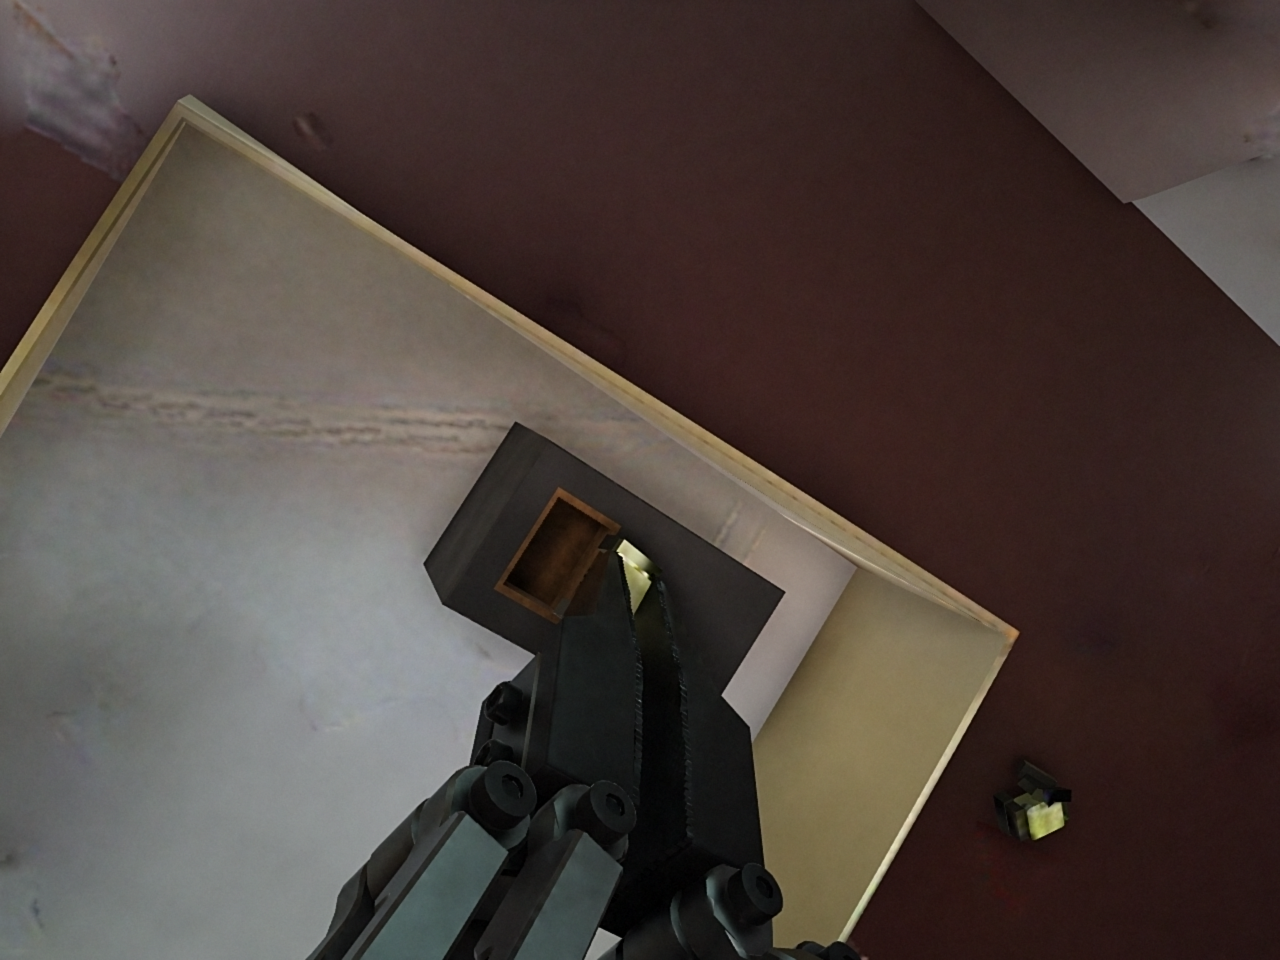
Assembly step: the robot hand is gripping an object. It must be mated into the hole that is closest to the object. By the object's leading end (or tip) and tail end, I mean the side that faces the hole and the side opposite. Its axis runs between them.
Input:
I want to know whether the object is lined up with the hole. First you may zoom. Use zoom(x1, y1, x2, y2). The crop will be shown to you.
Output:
zoom(450, 410, 750, 710)
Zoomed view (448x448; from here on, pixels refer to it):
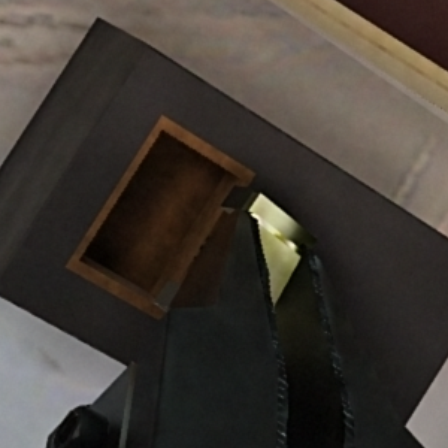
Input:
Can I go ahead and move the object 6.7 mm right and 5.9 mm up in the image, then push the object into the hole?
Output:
No. That move goes the wrong way. Swing the object's tail end 7° left and 9° down in the image, pivoting on its leading end. Roll it 7° counterclockwise, as seen from its tail end. Move the object 6.7 mm left and 5.9 mm up in the image. Then guide it straight in.
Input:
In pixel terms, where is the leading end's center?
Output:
(221, 267)
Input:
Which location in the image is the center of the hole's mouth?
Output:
(162, 219)
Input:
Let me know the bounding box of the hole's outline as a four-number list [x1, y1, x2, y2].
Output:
[78, 129, 243, 307]
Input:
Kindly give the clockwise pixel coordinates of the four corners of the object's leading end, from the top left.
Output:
(229, 197), (280, 238), (213, 338), (159, 297)
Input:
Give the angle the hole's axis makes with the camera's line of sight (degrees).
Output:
19°
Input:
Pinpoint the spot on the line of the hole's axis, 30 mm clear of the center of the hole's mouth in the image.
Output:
(235, 291)
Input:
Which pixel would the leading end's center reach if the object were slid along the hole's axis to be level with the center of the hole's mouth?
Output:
(217, 264)
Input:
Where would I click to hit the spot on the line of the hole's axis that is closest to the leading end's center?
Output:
(165, 222)
